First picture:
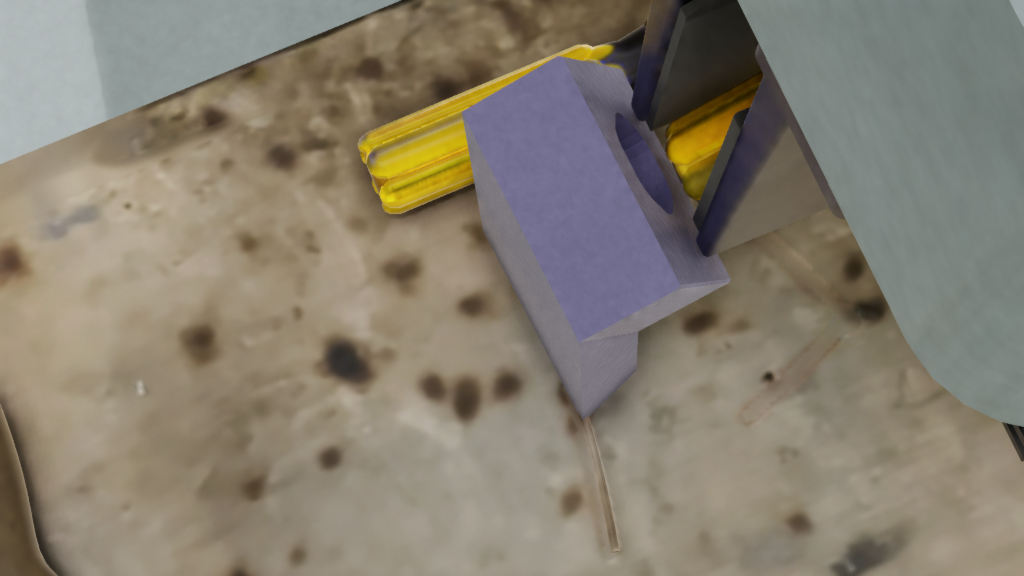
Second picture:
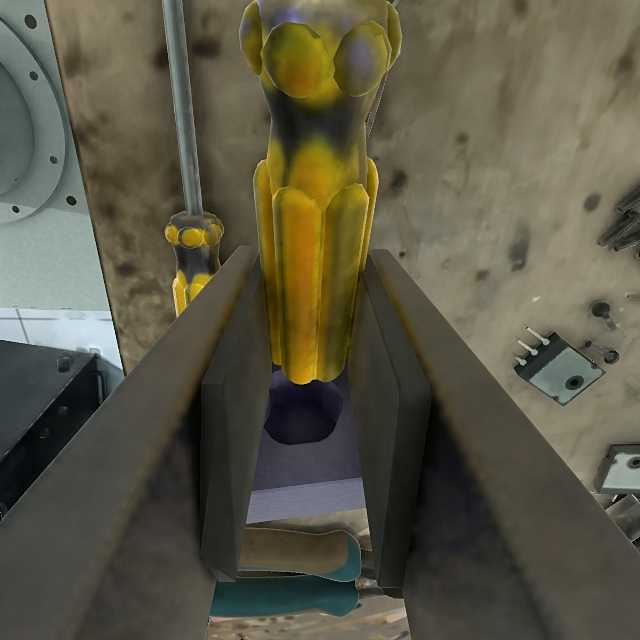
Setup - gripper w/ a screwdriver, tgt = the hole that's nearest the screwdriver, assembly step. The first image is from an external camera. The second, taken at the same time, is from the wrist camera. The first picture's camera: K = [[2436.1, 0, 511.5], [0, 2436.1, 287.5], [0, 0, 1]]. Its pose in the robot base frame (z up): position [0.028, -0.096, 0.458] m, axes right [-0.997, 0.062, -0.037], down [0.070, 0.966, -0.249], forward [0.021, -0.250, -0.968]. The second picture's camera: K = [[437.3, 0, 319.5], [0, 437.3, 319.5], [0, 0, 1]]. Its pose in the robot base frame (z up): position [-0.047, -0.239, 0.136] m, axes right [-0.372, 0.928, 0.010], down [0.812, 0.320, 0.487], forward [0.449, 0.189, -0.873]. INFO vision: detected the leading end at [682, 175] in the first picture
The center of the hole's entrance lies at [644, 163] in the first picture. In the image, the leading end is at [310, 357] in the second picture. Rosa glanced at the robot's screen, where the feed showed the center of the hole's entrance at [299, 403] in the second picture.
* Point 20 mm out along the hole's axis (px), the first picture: [746, 106]
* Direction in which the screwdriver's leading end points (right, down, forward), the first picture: [-0.84, 0.46, 0.29]
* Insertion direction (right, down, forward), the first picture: [-0.84, 0.46, 0.29]
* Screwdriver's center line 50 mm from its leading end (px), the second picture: [316, 158]
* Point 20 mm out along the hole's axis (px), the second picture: [298, 350]
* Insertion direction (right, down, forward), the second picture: [-0.03, 0.64, 0.77]
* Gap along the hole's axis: 2.8 mm
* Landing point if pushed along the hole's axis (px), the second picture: [310, 363]
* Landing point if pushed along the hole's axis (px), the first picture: [668, 183]
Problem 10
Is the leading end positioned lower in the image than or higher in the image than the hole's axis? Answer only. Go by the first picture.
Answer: Lower
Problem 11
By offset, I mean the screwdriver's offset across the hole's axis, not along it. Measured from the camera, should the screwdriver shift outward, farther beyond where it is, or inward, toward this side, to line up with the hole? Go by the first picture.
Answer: Inward
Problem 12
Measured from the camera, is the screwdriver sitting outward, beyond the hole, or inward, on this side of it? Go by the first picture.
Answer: Outward
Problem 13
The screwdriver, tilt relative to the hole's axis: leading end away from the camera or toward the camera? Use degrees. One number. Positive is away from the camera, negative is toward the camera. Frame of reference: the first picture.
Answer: 0
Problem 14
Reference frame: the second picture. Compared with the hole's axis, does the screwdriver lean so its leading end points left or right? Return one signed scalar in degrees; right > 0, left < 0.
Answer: -1
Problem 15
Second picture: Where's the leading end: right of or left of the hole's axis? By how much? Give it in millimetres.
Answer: Right, 2.5 mm
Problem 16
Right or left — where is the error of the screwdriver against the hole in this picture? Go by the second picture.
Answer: Right
